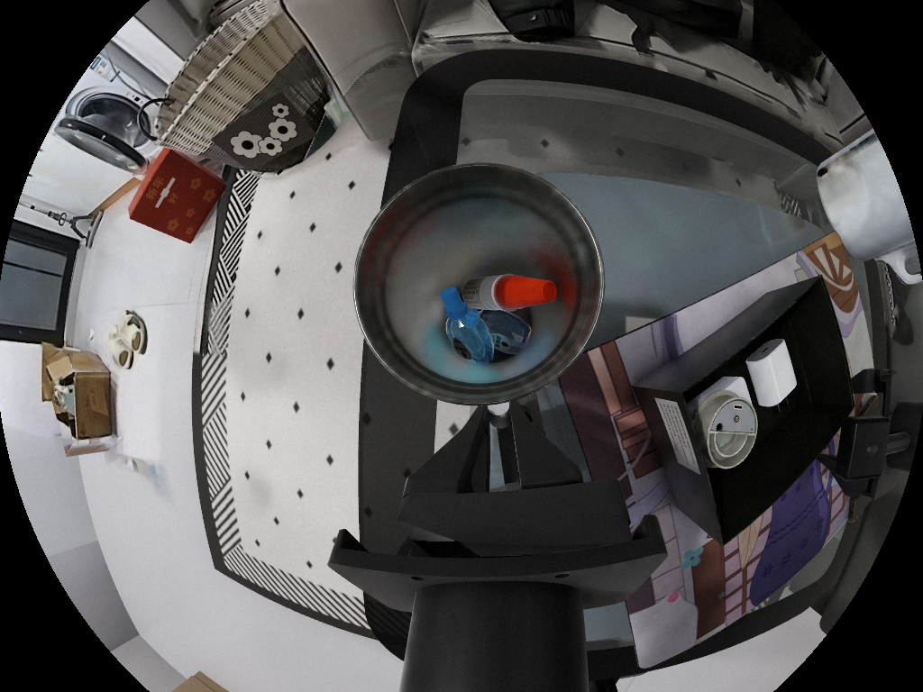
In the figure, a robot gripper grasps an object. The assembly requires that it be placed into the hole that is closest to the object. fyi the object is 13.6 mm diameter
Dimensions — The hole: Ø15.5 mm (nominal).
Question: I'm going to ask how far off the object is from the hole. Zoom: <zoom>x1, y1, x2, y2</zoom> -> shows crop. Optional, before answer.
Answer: <zoom>450, 370, 560, 480</zoom>
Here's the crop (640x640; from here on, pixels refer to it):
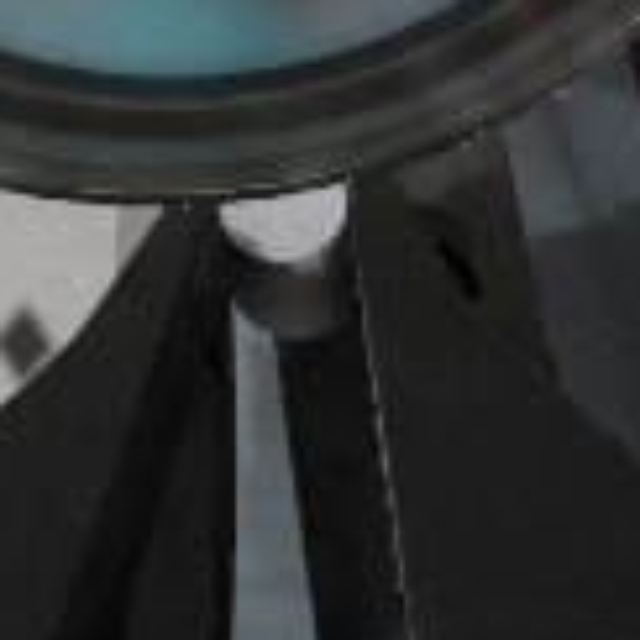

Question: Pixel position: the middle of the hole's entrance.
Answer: (407,268)

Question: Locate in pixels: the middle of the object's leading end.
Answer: (300,274)

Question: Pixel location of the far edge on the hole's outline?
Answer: (396,201)

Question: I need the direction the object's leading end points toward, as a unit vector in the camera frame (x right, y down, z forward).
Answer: [0.21, 0.61, 0.77]

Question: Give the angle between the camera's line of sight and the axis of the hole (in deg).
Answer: 24.8

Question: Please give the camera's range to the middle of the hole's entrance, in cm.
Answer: 19.2 cm

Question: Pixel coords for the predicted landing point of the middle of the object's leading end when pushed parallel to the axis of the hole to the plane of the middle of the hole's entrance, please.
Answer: (312,330)

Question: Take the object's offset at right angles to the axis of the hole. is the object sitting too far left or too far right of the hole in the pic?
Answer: too far left

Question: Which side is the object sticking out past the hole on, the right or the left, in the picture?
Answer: left

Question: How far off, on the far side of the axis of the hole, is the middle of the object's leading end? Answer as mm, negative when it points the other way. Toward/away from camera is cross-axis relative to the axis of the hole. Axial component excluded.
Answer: -5.3
